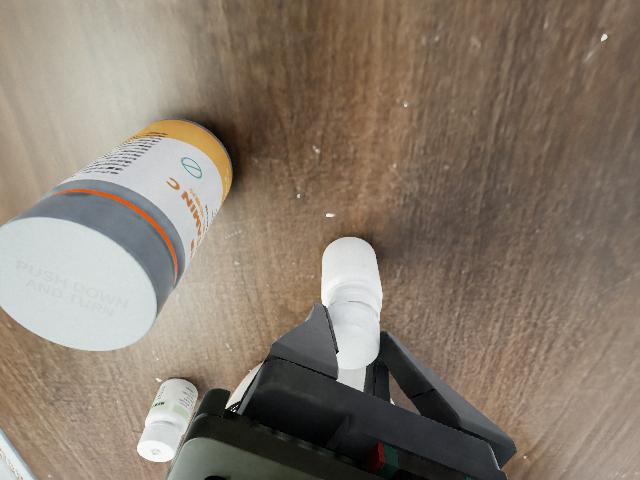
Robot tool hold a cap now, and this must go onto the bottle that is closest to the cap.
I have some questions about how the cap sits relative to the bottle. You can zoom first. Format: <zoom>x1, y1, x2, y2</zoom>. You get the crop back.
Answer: <zoom>290, 270, 420, 400</zoom>
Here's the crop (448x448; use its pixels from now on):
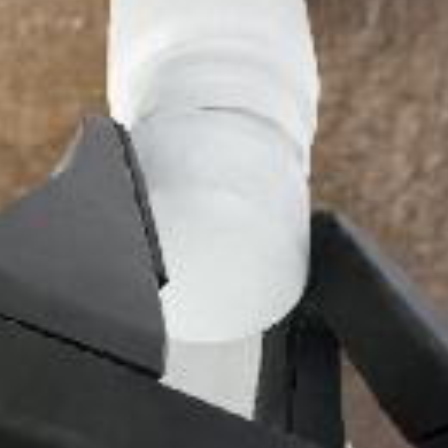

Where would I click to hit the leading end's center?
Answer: [202, 189]

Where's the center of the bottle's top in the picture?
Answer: [219, 173]

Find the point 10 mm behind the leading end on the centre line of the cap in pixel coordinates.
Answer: [198, 241]

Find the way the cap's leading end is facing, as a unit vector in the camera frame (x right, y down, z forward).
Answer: [0.12, -0.52, 0.85]

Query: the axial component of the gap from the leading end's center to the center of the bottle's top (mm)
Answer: 3.6 mm

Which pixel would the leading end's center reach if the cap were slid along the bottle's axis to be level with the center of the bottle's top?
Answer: [201, 171]

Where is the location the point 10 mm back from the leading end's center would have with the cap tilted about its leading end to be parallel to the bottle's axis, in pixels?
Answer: [205, 241]

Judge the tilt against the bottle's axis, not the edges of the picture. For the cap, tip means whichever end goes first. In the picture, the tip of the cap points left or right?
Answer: right

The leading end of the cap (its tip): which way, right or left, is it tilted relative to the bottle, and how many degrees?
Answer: Right, 5°

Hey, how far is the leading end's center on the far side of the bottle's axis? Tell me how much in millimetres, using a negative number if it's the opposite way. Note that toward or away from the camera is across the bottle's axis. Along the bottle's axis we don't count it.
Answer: -0.5

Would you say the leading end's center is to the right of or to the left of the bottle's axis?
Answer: Left

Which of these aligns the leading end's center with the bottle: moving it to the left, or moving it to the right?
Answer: Right

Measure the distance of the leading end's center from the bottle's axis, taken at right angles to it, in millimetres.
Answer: 2.6 mm
